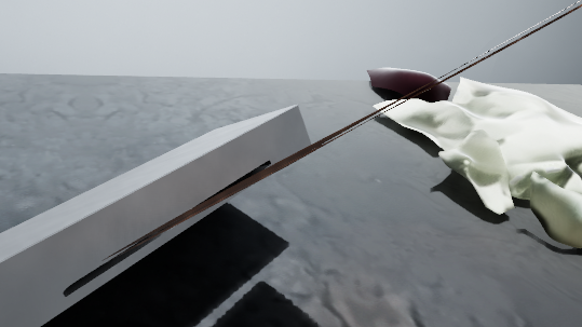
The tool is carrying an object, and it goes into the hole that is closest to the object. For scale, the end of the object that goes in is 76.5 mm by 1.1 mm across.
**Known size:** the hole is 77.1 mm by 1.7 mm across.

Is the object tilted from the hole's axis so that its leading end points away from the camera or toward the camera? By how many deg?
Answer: 1 deg toward
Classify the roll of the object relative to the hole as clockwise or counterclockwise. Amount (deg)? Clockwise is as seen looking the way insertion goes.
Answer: 5 deg clockwise
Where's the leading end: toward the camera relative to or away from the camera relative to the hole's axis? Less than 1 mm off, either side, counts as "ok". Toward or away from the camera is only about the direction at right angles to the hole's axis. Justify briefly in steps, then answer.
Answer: Leading end at [211, 204], hole at [188, 213]
Gap along the axis ≈ 6.4 mm
Pushed straight in, it lands at [195, 207]
Its miss has a component of 7.1 px away from the camera
Scale that way ≈ 2.89 px/mm
Offset = 7.1 / 2.89 = 2.5 mm
Answer: Away
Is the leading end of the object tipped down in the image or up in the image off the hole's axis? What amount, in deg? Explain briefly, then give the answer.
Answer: Leading end at [211, 204]
50 mm back along its center line: [380, 112]
If it were straight, that would be at [396, 175]
The difference has a component of 66.2 px up in the image
At about 5.32 px/mm, that's 66.2 / 5.32 = 12.4 mm
Its rear end leans asin(12.4 / 50) = 14° that way, so its leading end points down in the image
Answer: 14 deg down
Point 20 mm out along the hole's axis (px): [245, 205]
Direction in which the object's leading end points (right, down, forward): [-0.67, 0.37, 0.64]
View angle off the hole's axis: 41 deg
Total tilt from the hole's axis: 14 deg
